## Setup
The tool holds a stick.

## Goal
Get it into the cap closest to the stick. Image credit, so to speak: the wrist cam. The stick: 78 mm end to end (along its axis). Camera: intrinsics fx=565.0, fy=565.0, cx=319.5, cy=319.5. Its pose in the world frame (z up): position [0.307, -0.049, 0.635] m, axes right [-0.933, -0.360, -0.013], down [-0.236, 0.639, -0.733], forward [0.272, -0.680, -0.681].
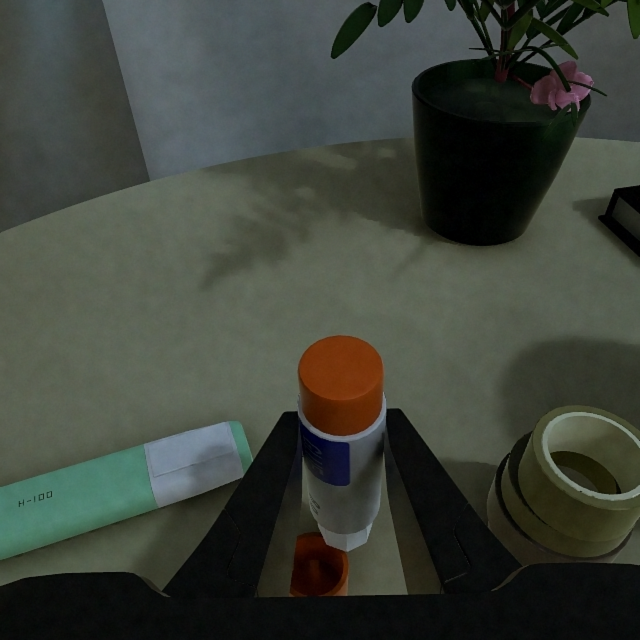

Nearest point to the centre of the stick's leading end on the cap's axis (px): (313, 556)
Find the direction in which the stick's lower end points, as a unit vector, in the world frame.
[-0.01, -0.07, -1.00]
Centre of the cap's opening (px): (313, 565)
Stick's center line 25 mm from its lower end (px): (344, 485)
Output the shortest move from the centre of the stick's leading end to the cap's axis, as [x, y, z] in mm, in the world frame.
[5.6, 12.9, 0.0]
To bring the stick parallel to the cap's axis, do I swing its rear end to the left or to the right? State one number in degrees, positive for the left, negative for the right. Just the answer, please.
-1.8
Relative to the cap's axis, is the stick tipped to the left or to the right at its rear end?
Left
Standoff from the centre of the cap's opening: 5.8 mm
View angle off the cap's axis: 23.7°
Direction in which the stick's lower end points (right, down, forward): [0.04, 0.69, 0.72]
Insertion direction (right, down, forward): [0.01, 0.73, 0.68]
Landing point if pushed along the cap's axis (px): (344, 533)
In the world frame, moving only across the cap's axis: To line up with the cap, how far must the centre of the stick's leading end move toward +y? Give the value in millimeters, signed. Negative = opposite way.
12.9
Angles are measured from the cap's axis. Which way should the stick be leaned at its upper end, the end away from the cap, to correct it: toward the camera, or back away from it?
Back away from it
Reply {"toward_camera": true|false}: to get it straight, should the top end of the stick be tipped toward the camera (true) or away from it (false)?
{"toward_camera": false}
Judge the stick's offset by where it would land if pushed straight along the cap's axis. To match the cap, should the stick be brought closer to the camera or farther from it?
Closer
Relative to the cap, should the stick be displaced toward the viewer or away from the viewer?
Toward the viewer
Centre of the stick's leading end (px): (345, 524)
